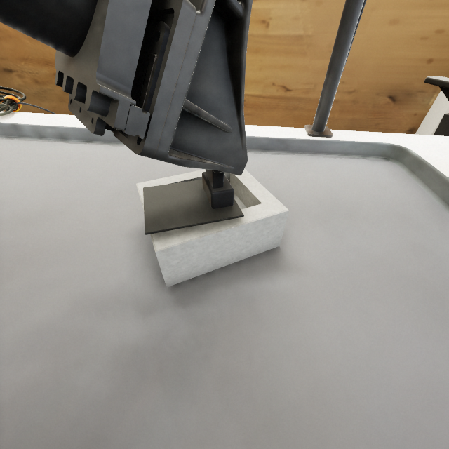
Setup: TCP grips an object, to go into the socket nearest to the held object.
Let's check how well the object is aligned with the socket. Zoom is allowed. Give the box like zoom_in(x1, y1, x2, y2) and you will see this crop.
zoom_in(50, 100, 290, 340)
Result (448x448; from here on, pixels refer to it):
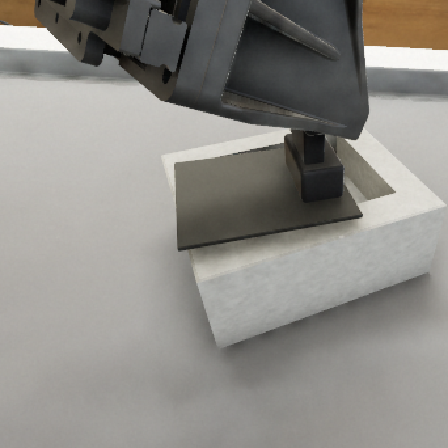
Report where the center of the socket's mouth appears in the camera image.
(295, 175)
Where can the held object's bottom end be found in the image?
(261, 190)
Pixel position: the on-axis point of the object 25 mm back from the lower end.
(256, 137)
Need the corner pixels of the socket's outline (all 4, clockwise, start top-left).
(204, 159), (337, 130), (396, 192), (237, 238)
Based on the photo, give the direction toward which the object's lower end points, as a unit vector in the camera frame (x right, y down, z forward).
[-0.02, 0.75, 0.66]
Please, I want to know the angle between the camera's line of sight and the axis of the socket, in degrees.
56°
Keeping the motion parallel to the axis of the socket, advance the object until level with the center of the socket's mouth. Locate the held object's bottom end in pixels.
(262, 195)
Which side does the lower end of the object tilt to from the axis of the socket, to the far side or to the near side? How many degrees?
Near side, 1°
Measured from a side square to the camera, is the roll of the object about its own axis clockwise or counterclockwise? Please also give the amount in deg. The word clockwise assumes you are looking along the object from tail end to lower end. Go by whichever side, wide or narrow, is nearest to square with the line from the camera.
Counterclockwise, 7°
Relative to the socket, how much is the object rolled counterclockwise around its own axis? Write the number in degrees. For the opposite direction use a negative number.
-8
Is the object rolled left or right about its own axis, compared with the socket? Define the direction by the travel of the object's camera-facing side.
Left
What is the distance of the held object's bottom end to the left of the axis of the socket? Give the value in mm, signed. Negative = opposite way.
+16
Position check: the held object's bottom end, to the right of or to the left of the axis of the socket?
Left
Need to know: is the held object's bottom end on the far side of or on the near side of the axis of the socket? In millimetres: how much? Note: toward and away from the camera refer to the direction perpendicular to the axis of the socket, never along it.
Near side, 14 mm
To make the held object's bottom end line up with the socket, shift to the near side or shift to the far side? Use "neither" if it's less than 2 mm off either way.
Far side
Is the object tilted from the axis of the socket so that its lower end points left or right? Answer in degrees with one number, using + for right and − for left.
-1
